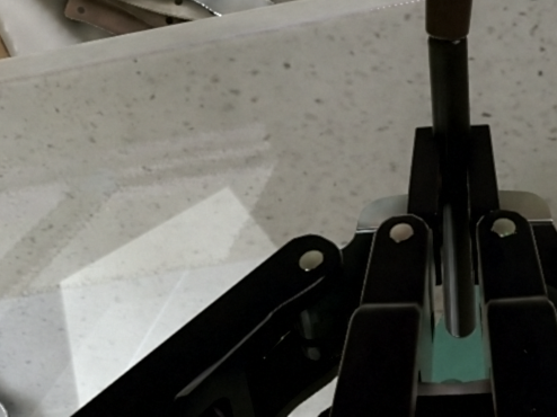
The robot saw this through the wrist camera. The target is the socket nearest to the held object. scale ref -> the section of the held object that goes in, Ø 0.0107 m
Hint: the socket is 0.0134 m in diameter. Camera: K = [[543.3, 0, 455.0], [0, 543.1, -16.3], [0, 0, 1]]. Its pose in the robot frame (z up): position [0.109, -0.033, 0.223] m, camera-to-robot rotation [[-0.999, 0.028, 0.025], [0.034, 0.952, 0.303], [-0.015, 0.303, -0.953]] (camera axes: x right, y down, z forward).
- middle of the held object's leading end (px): x=460, y=326
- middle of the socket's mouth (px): x=451, y=398
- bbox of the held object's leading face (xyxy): [444, 312, 476, 341]
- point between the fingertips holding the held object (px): x=453, y=154
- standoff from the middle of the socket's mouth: 0.032 m
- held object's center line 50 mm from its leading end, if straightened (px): x=455, y=196
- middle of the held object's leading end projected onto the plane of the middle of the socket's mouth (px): x=463, y=397

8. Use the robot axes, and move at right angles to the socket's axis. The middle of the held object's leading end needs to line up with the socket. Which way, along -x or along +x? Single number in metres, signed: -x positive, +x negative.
-0.004

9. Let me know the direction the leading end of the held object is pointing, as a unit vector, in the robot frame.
[-0.01, 1.00, -0.01]

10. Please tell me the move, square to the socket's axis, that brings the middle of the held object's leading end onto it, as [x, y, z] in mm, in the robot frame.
[4.1, 0.0, 0.4]

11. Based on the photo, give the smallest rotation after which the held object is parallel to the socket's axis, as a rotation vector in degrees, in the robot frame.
[0, 0, 0]

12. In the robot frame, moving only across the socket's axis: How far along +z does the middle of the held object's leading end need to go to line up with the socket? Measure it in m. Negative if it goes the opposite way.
0.000

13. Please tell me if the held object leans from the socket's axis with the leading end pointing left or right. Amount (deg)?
0 degrees
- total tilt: 1 degree
